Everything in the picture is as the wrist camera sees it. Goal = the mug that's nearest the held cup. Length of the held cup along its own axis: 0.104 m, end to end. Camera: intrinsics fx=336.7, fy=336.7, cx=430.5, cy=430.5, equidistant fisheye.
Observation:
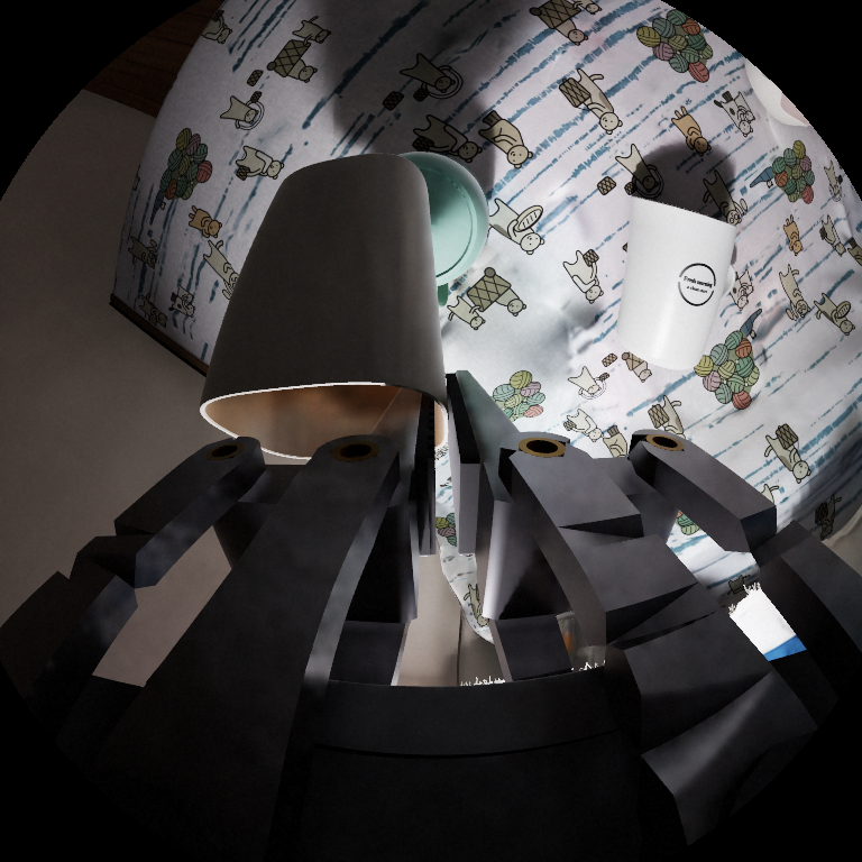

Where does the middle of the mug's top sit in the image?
x=413, y=224

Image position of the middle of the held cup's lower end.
x=356, y=214

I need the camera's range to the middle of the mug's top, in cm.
18.3 cm

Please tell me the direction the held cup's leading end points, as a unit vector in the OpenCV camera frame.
[-0.04, -0.96, 0.29]

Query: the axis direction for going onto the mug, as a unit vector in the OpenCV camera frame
[0.10, -0.67, 0.74]

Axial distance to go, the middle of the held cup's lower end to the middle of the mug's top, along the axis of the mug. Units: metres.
Can't tell exactly when looking along the axis: about 0.0170 to 0.0370 m. A side view would help.

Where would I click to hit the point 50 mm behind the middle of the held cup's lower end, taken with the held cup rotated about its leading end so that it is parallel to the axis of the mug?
x=312, y=232

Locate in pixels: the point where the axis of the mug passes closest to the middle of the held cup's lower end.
x=406, y=230

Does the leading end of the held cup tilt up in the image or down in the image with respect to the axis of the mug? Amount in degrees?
Up, 31 degrees

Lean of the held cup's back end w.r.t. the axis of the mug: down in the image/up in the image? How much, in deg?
Down, 31 degrees

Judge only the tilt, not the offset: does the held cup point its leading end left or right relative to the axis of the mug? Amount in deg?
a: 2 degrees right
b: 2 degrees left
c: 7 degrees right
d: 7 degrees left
d

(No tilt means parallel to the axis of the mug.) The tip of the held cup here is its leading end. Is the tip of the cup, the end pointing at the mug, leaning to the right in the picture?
No

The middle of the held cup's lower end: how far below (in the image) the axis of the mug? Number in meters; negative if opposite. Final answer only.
-0.0087

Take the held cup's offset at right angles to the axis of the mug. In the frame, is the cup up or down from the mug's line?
It's up from the line in the frame.

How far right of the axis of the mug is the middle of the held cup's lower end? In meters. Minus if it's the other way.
-0.0229

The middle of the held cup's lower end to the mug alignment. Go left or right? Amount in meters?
Right, 0.0229 m

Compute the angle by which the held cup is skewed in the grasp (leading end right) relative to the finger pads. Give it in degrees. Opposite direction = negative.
-1
